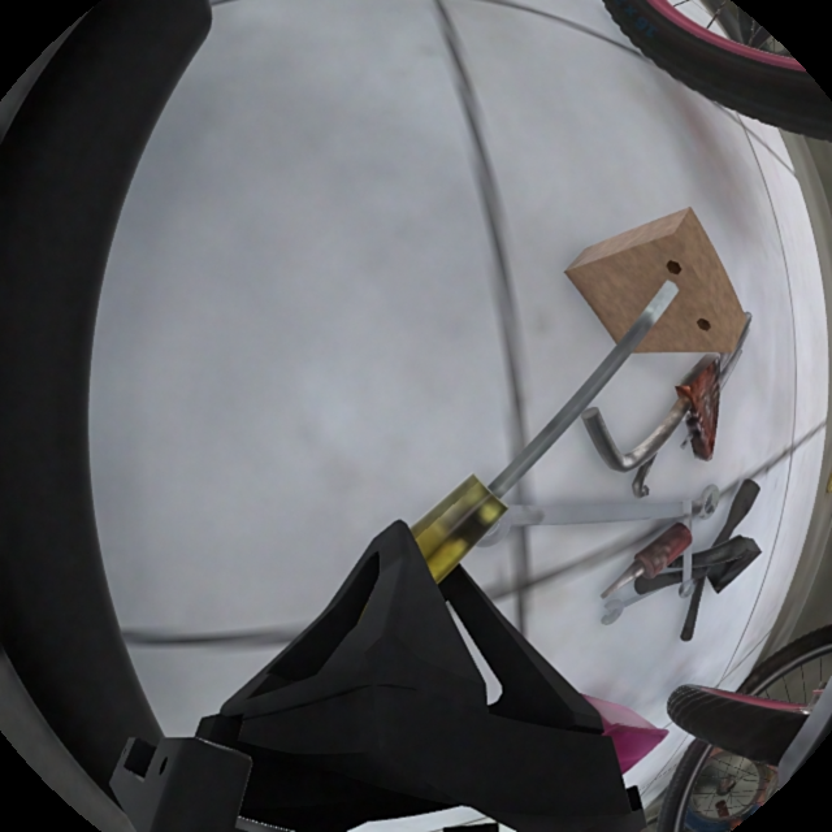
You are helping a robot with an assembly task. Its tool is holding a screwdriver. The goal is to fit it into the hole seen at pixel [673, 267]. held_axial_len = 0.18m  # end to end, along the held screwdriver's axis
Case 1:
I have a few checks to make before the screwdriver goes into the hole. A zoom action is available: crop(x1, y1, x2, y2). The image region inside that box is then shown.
crop(580, 180, 760, 360)
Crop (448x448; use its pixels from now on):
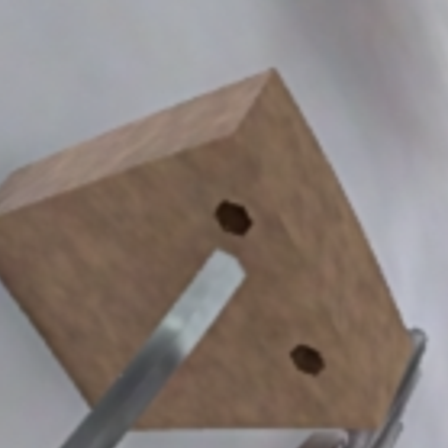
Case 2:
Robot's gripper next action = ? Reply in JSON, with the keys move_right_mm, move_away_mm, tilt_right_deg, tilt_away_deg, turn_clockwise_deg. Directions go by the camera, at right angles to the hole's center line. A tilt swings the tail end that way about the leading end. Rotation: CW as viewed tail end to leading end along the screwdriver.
{"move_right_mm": -3.3, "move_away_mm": 13.8, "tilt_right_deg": 3, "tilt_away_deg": -7, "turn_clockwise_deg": 0}
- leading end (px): (227, 266)
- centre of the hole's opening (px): (233, 218)
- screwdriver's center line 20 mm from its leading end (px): (163, 354)
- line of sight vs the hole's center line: 42.0 deg
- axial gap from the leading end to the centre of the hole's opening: 2.5 cm
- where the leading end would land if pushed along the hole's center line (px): (278, 179)
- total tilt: 7.3 deg
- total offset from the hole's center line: 1.4 cm
